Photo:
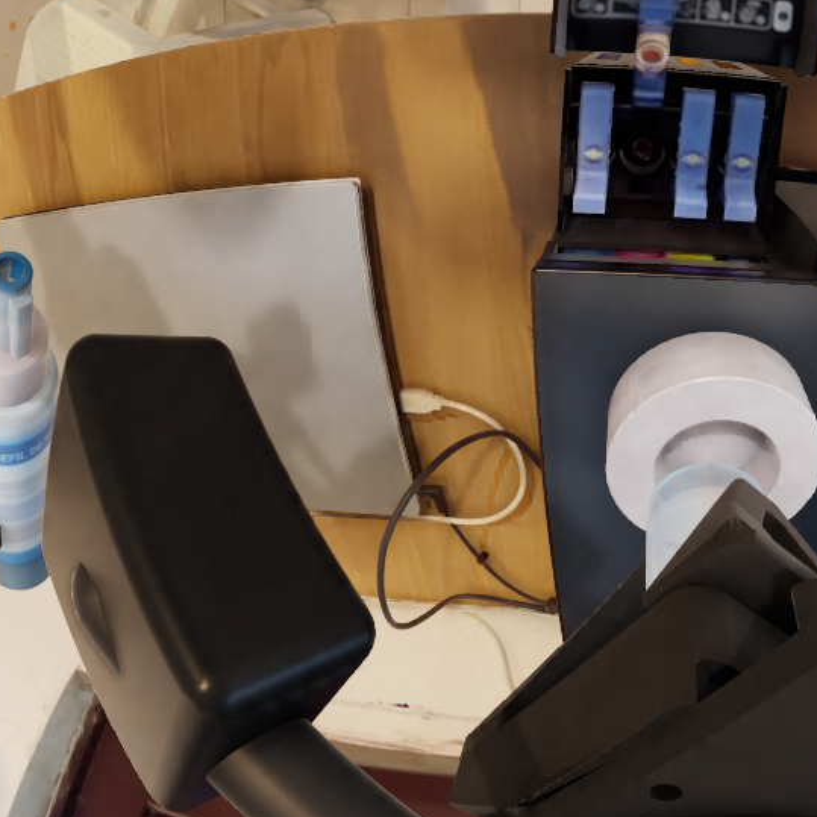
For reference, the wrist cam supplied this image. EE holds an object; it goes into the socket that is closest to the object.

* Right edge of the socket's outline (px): (780, 461)
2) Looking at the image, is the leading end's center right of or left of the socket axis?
Left
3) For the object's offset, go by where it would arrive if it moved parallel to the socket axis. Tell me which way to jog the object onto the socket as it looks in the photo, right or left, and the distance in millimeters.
Right, 4.7 millimeters
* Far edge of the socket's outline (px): (724, 517)
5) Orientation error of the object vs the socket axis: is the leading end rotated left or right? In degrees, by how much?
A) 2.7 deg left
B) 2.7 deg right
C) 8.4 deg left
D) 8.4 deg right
B
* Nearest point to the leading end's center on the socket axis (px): (723, 504)
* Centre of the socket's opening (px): (717, 471)
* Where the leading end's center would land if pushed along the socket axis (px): (703, 482)
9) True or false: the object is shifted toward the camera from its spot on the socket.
False
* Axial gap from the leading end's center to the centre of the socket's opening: 14.6 mm
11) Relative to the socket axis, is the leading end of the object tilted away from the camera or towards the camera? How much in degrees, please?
10.0 deg away
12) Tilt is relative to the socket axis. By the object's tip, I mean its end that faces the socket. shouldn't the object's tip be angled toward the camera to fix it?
yes
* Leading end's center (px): (708, 515)
